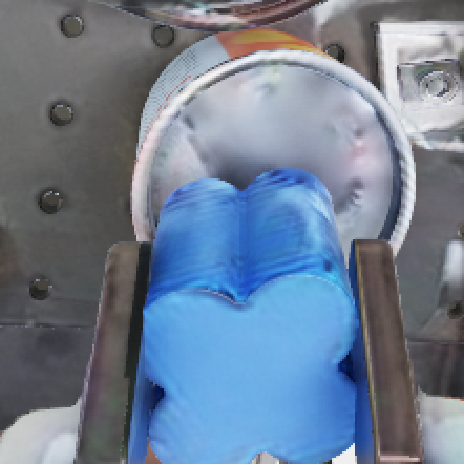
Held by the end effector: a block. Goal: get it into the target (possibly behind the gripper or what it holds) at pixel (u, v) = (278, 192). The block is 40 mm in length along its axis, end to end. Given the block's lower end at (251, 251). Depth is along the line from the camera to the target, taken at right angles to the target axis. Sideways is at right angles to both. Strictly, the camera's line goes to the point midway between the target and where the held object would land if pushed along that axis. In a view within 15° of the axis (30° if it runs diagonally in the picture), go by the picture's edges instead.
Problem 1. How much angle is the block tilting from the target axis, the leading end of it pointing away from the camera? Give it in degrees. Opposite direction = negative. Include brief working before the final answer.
Leading end at (251, 251)
30 mm back along its center line: (251, 341)
If it were straight, that would be at (272, 319)
The difference has a component of 12.9 px away from the camera
At about 5.26 px/mm, that's 12.9 / 5.26 = 2.5 mm
Its rear end leans asin(2.5 / 30) = 5° that way, so its leading end points towards the camera
=> -5
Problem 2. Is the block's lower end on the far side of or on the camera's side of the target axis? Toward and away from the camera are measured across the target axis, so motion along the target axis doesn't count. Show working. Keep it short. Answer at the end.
Leading end at (251, 251), target at (278, 192)
Gap along the axis ≈ 5.9 mm
Pushed straight in, it lands at (248, 240)
Its miss has a component of 31.6 px away from the camera
Scale that way ≈ 4.25 px/mm
Offset = 31.6 / 4.25 = 7.4 mm
=> far side
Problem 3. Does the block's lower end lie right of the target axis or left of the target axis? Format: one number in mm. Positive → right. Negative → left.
-10.1
